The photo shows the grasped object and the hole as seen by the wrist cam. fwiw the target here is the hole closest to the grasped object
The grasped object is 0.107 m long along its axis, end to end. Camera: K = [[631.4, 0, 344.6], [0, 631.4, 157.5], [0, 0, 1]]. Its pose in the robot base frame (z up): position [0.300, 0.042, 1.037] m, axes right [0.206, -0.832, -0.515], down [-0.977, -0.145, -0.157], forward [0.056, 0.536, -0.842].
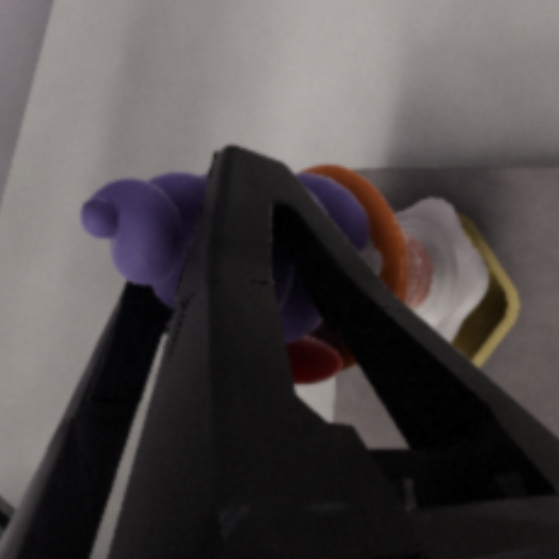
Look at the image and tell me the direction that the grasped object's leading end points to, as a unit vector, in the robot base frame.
[0.03, -0.17, -0.98]
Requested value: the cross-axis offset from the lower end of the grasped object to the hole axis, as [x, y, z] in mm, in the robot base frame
[-6.5, -1.5, 0.0]
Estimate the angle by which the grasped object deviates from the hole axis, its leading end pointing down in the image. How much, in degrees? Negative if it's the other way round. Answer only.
1
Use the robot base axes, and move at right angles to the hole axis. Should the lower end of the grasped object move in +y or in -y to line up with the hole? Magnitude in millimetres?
-y, 2 mm
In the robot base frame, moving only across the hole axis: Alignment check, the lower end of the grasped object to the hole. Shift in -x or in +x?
-x
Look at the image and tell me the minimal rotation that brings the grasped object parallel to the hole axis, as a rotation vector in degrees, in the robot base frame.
[10, 2, 0]
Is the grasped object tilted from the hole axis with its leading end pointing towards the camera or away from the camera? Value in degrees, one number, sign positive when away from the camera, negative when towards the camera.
-10
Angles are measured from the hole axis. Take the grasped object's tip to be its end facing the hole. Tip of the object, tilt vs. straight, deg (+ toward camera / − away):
10°
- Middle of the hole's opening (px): [433, 296]
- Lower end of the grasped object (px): [422, 273]
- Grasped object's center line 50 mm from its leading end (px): [298, 270]
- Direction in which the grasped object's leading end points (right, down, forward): [0.66, 0.15, 0.74]
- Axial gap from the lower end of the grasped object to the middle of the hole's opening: 8 mm
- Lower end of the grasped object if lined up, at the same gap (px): [422, 297]
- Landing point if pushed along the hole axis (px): [433, 273]
